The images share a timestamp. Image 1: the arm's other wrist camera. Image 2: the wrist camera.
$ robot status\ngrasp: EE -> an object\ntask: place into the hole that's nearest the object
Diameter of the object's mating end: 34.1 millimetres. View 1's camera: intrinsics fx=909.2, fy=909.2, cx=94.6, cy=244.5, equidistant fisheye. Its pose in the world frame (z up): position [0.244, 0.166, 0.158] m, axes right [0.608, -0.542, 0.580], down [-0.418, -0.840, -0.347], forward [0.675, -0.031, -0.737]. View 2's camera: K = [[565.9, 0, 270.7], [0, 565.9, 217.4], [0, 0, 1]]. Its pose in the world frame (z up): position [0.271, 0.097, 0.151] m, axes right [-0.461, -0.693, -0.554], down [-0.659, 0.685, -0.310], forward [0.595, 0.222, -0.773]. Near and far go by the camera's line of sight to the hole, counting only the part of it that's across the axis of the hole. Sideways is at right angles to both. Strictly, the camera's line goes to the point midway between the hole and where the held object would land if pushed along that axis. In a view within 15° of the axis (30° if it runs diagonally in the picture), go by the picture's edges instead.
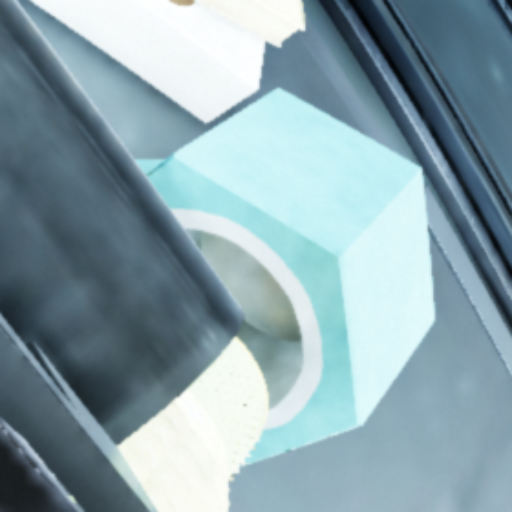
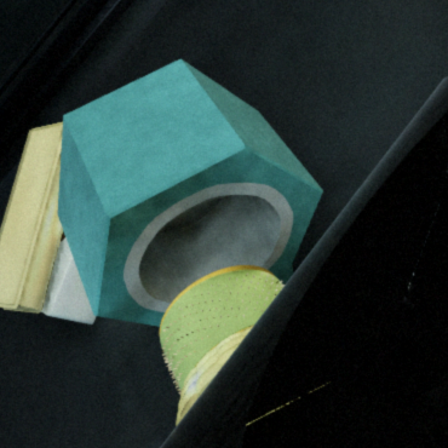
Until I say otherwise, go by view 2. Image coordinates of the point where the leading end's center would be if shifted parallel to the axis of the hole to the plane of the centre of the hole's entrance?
(179, 234)

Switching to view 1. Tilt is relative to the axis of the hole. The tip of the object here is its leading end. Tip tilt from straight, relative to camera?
3.5° away from the camera.

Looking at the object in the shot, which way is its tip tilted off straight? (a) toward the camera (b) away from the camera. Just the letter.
b

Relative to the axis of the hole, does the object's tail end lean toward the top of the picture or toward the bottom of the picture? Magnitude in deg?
Down, 3.3°

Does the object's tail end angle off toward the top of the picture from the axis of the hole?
No

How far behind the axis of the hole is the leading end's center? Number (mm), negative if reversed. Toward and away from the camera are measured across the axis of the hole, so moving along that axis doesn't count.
-12

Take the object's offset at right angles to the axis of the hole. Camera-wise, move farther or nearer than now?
Farther

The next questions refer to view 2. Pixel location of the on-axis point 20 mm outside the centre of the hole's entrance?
(252, 319)

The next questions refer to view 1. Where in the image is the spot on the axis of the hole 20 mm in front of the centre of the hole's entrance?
(137, 390)

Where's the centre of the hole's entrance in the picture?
(208, 326)

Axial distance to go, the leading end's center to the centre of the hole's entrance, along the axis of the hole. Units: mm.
22 mm

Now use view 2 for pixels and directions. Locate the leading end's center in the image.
(221, 312)

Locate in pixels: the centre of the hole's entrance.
(213, 252)

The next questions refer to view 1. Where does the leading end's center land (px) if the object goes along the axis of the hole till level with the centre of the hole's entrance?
(263, 307)

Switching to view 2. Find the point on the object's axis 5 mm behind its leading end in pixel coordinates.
(232, 332)

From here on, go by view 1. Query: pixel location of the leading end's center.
(187, 381)

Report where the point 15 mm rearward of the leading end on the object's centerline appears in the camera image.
(131, 444)

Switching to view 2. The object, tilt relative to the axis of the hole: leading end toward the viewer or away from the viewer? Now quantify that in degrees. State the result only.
Away, 4.8°
